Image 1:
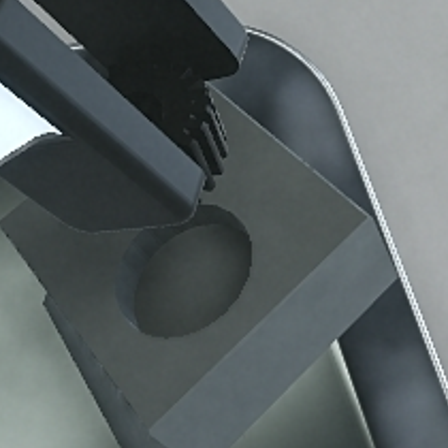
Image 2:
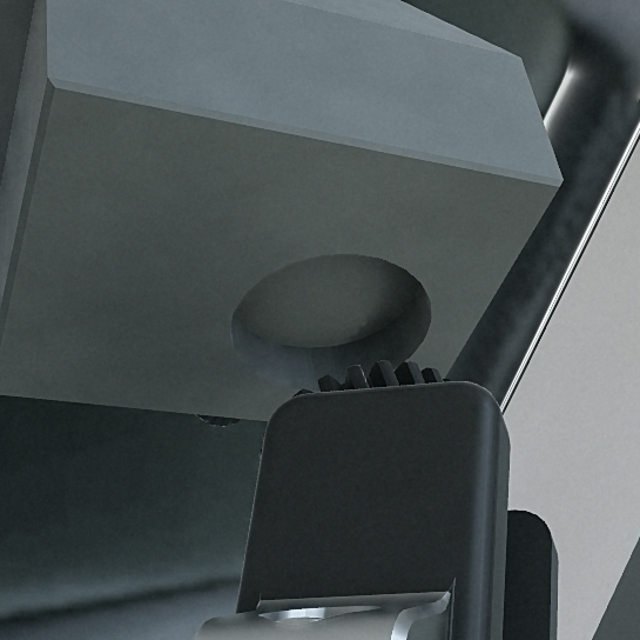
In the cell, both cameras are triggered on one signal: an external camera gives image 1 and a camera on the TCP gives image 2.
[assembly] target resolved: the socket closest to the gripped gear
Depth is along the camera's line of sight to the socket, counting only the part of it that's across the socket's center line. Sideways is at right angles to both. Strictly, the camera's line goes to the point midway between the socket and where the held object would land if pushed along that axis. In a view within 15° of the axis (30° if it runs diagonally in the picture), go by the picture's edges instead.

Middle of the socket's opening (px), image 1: [183, 267]
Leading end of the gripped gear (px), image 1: [156, 161]
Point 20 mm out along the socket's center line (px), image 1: [130, 204]
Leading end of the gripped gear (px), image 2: [361, 431]
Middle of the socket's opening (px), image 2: [332, 326]
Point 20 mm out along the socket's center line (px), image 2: [357, 464]
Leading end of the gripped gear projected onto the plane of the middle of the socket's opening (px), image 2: [334, 283]
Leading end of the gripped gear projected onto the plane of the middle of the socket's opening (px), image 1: [208, 230]

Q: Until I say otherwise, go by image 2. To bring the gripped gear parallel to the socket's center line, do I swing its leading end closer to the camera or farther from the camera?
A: Closer

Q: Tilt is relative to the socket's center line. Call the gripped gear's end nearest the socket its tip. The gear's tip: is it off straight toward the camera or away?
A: Away, by 2°.

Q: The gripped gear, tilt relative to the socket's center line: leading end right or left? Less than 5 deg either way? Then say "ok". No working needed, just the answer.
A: Left

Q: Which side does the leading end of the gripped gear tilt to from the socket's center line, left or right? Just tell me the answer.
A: Left

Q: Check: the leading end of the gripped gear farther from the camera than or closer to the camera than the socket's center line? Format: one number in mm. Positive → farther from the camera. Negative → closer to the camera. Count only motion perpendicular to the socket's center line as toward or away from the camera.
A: -7.2

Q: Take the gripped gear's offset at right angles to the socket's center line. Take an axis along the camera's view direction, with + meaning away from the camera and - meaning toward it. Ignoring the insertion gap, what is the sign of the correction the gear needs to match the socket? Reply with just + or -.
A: +
